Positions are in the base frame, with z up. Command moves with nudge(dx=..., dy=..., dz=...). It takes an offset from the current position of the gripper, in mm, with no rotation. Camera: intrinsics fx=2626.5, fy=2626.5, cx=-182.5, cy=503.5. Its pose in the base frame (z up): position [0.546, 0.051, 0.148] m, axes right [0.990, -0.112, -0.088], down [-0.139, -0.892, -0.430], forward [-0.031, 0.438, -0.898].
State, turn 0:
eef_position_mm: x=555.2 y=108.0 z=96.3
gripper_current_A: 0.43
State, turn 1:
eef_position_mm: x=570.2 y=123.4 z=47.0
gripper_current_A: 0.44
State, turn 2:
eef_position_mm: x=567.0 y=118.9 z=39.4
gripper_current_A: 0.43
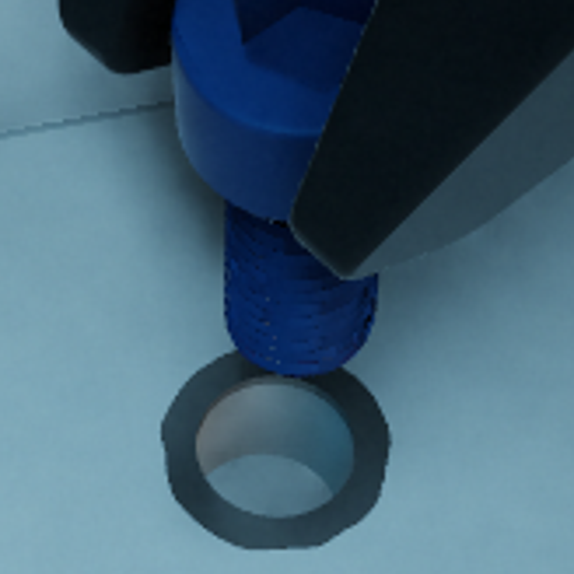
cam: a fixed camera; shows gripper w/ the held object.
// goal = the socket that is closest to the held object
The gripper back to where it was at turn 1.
nudge(dx=3.2, dy=4.5, dz=7.6)

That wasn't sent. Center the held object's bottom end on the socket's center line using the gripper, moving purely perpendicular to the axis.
nudge(dx=-2.1, dy=-5.6, dz=0.0)
